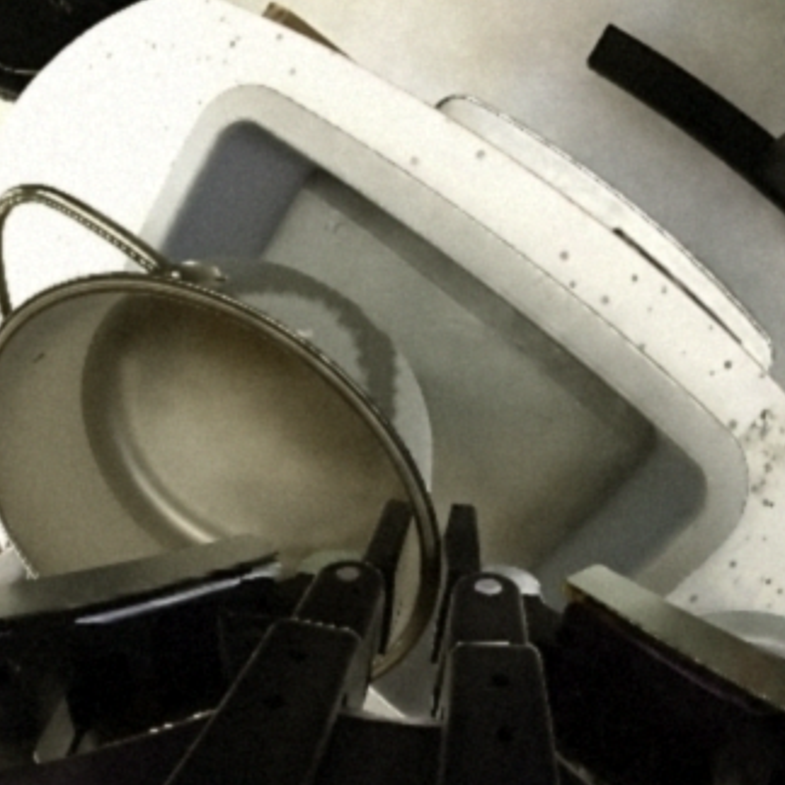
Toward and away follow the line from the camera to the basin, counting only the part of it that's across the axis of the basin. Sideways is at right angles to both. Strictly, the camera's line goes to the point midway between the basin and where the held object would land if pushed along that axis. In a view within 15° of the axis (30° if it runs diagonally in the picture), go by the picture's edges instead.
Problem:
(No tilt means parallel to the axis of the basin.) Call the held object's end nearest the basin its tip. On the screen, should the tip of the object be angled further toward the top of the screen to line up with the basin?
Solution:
No
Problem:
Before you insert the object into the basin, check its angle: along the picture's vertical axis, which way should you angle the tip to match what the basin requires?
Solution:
Down
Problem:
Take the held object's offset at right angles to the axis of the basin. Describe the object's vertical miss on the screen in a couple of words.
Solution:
Too far up
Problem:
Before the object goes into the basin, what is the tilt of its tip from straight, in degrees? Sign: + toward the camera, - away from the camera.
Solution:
-3.5°
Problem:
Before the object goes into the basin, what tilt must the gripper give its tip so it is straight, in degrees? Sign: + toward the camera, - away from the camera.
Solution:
+3.5°
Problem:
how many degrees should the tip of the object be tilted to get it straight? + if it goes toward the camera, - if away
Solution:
+3.5°
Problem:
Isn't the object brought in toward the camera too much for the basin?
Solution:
No
